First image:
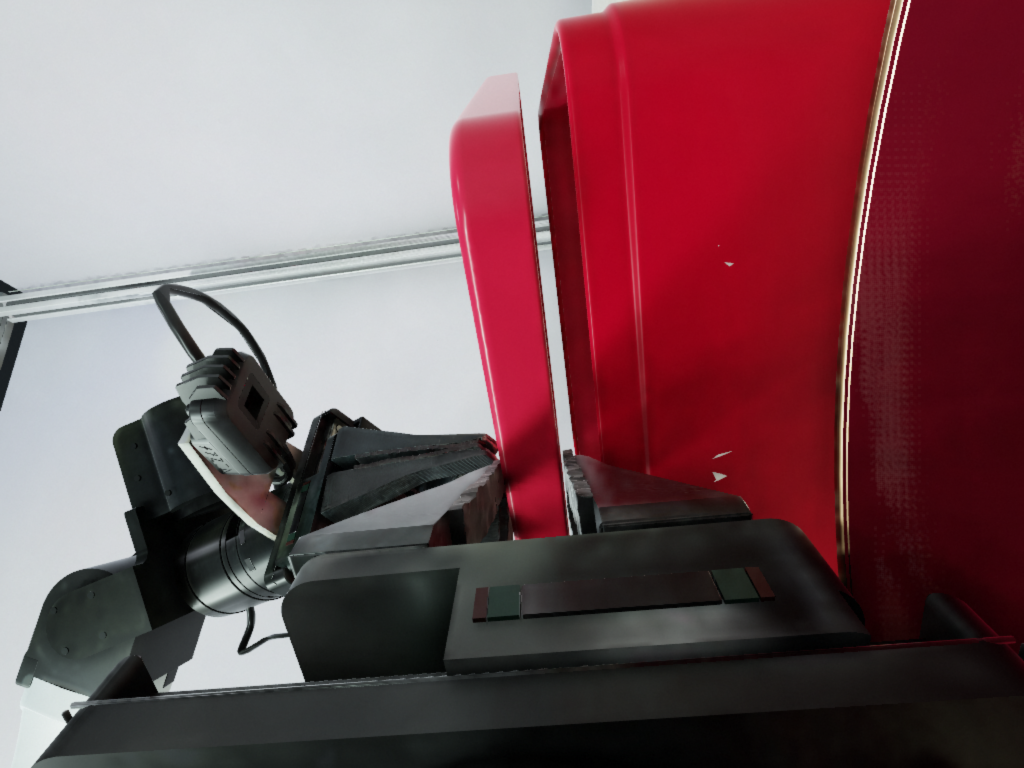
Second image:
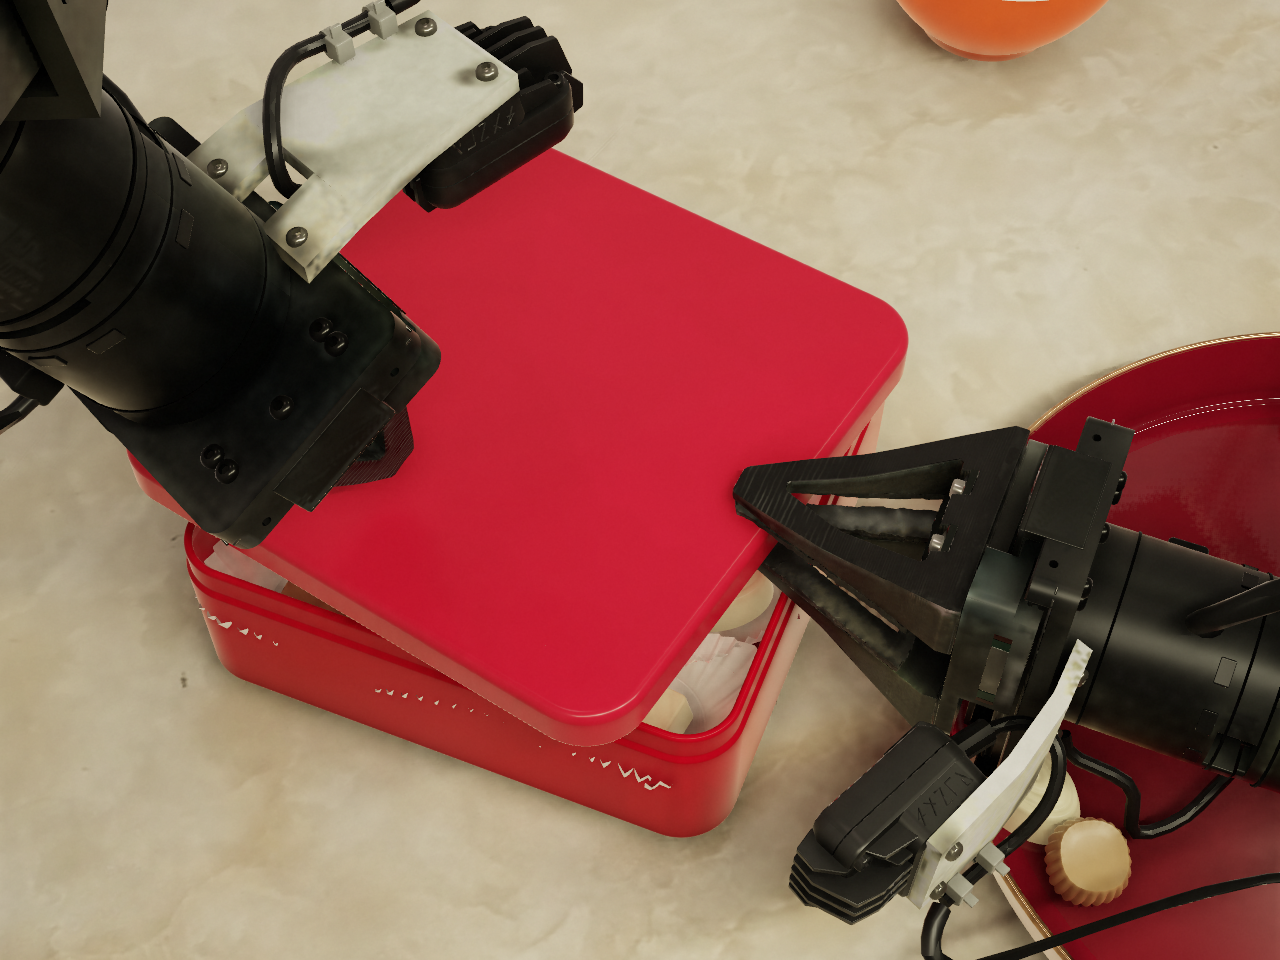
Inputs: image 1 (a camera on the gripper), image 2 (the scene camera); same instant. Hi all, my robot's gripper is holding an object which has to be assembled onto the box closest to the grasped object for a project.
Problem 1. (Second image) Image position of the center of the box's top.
[554, 429]
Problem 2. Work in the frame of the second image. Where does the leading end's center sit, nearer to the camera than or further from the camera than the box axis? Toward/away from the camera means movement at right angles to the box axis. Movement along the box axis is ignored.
Further
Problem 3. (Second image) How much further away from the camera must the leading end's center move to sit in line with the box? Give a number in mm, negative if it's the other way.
-2.0
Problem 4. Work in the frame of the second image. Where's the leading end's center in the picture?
[528, 409]
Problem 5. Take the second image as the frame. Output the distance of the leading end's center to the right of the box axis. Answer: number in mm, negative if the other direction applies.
-7.8
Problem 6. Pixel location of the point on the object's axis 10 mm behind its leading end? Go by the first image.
[523, 347]
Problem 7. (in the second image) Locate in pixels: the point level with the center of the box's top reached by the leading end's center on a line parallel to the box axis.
[529, 426]
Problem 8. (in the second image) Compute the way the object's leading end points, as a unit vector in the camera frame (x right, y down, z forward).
[0.00, 0.61, 0.79]
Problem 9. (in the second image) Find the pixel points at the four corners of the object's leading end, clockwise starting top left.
[108, 474], [470, 136], [925, 348], [605, 771]
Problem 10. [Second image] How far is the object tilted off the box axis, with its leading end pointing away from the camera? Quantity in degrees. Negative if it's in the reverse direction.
-1
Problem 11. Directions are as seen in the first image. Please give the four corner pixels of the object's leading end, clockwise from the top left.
[517, 69], [555, 407], [588, 708], [521, 121]
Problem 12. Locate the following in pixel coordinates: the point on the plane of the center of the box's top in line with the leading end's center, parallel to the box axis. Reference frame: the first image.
[569, 342]
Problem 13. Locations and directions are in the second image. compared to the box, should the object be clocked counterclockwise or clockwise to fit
counterclockwise
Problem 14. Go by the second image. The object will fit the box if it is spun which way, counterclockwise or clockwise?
counterclockwise
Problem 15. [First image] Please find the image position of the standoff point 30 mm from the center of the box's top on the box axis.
[493, 353]
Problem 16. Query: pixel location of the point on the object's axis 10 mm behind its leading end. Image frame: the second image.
[526, 389]
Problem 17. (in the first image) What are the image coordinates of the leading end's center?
[548, 345]
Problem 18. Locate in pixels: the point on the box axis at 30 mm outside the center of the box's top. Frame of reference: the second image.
[551, 369]
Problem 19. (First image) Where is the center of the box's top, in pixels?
[570, 343]
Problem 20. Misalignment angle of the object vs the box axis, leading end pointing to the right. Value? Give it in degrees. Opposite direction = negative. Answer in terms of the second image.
1
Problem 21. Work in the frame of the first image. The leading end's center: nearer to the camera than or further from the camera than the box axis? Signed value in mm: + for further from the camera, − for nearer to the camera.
8.0
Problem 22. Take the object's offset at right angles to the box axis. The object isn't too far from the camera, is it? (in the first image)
Yes, it is.
